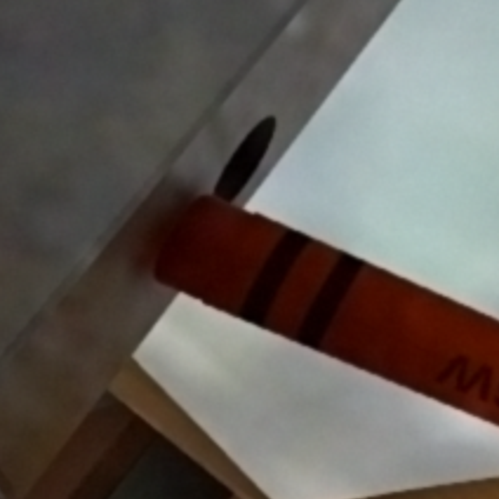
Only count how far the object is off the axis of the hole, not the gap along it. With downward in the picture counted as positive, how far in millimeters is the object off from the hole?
+7 mm

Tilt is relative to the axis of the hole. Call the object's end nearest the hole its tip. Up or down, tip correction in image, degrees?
Up 2°

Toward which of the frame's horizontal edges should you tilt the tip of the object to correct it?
Toward the top edge

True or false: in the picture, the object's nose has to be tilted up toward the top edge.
True

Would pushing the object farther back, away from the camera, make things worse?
No

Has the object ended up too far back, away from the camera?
No

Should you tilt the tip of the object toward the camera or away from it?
away

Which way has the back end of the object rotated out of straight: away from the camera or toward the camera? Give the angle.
Away from the camera, 2°
